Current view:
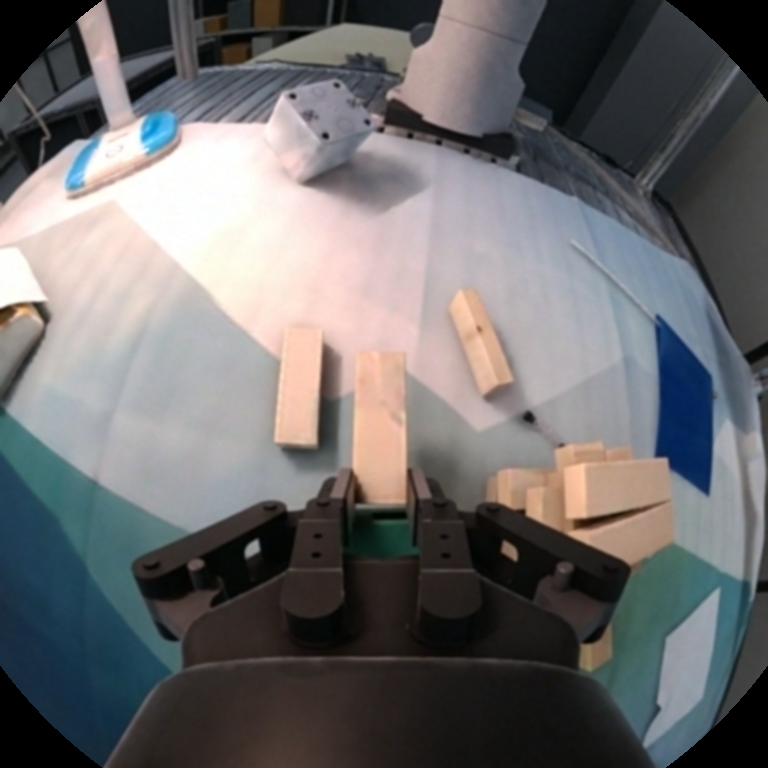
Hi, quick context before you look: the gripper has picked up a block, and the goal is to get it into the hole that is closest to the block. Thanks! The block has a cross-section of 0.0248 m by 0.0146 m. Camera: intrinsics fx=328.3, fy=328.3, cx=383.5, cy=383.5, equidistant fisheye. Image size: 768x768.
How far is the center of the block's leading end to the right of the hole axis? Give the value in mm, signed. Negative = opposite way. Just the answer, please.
-9.0
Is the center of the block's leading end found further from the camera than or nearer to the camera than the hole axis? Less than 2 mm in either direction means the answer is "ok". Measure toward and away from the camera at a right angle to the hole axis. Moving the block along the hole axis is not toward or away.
nearer
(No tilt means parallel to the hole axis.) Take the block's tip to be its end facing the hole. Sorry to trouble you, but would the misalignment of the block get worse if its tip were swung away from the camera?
No
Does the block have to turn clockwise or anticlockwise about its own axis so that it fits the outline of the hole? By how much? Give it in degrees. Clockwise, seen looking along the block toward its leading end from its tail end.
anticlockwise, 13.3°
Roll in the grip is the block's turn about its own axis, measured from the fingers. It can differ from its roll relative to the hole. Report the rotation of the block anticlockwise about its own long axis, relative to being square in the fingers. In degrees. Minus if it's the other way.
-4.5
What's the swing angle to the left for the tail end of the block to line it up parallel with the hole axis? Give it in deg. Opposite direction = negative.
-1.1
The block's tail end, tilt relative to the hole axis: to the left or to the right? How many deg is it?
left, 1.1°
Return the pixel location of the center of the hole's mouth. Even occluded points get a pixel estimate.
(399, 515)
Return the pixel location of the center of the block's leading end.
(380, 504)
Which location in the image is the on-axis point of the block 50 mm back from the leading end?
(381, 402)
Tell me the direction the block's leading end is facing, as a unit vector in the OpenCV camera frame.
[-0.01, 0.94, -0.35]
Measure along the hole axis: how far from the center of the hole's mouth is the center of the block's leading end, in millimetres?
6.4 mm
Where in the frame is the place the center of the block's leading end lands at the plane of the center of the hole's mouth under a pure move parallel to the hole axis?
(380, 517)
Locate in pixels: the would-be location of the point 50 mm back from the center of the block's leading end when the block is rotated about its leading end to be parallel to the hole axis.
(382, 398)
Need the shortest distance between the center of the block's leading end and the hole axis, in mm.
9.7 mm
